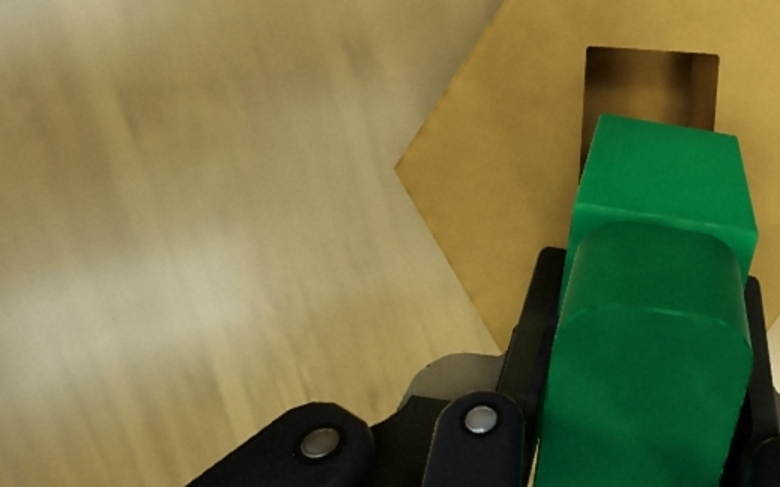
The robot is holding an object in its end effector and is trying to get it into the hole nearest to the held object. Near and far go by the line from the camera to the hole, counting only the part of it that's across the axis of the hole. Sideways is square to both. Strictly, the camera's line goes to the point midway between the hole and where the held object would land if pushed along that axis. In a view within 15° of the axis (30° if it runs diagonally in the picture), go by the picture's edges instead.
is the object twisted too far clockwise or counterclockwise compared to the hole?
clockwise
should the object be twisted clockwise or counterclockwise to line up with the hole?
counterclockwise
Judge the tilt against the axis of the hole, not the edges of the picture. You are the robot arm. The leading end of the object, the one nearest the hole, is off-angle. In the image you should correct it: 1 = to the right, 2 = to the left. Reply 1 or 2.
2
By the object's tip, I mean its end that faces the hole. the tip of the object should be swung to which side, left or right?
left
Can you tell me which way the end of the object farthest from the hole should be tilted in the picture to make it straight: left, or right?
Right
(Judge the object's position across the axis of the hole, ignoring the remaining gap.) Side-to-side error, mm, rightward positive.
-6.7 mm
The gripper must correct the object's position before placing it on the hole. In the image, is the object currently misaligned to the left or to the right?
To the left
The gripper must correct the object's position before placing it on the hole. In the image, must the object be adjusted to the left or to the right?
To the right
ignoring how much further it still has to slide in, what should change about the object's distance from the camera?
make it closer
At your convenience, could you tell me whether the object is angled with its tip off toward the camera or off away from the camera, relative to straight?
Toward
